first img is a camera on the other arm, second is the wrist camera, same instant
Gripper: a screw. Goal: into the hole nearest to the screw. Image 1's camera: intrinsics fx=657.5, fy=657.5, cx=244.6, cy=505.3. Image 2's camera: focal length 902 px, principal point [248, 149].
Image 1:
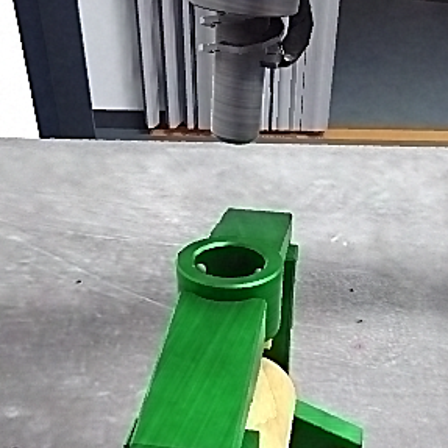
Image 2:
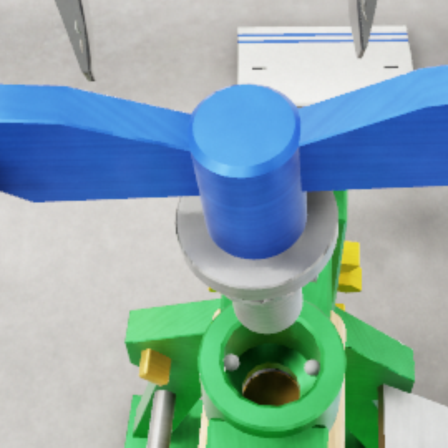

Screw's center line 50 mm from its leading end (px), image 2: [245, 135]
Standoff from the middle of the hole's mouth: 29.4 mm
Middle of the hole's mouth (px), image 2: [271, 357]
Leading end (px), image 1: [234, 138]
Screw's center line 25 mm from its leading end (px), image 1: [243, 14]
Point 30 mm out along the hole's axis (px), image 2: [273, 285]
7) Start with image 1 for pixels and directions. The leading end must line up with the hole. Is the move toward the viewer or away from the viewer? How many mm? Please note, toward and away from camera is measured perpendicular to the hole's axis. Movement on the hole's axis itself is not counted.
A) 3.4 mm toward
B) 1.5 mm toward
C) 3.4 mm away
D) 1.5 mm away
A
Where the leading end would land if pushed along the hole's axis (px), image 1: [234, 253]
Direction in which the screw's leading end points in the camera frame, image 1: [-0.09, 0.70, 0.71]
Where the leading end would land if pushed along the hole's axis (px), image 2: [266, 373]
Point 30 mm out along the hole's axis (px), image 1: [229, 140]
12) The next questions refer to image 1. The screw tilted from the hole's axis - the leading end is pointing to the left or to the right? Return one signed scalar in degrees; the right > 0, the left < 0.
-4
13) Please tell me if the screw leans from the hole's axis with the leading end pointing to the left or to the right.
Left
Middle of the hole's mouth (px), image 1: [229, 259]
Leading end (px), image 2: [268, 305]
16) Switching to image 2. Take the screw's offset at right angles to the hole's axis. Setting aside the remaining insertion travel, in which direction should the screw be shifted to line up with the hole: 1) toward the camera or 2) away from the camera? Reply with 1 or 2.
2
